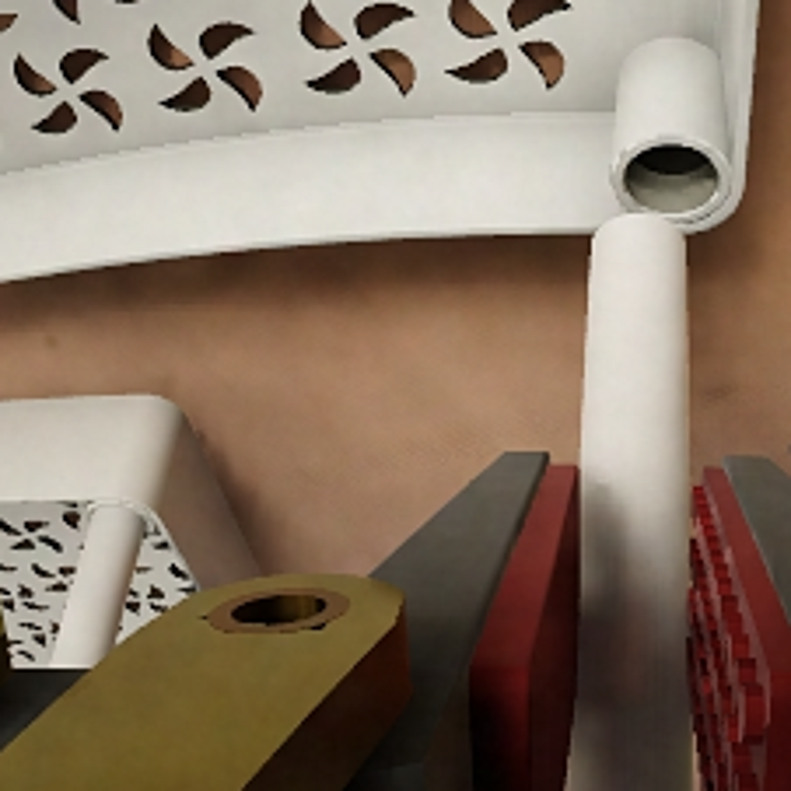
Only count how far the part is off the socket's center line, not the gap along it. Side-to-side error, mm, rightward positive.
-4 mm

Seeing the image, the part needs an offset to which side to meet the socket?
The right

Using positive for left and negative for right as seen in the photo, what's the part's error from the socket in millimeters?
+4 mm

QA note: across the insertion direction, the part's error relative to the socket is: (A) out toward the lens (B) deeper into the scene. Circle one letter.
B

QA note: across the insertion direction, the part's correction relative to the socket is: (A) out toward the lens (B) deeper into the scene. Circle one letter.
A

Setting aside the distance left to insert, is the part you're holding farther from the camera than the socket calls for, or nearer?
Farther
